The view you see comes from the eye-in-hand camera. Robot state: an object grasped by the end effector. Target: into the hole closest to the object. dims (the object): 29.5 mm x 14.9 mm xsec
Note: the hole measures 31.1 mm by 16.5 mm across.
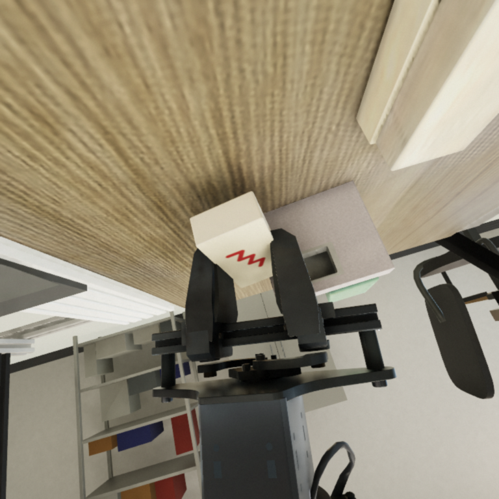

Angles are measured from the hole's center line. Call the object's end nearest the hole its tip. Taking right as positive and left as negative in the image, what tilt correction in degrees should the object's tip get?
-2°
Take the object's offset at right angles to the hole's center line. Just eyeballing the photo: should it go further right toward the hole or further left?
It should go further right.
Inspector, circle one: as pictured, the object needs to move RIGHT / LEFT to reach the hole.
Right
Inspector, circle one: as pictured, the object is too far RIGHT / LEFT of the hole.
Left
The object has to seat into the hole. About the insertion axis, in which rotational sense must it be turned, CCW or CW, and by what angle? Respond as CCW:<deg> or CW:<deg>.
CW:4
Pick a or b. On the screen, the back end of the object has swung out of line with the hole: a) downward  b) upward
b
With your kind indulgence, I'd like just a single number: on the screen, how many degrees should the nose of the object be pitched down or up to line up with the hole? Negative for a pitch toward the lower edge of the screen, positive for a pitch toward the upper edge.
+8°
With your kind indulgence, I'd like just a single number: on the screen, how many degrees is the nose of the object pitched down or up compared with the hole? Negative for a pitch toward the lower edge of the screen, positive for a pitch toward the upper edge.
-8°
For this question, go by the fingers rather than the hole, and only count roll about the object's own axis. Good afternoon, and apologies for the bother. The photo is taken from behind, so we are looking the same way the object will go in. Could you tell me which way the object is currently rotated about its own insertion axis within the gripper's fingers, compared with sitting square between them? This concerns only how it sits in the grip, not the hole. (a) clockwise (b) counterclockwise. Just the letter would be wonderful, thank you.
b
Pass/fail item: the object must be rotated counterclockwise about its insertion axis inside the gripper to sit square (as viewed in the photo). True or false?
False
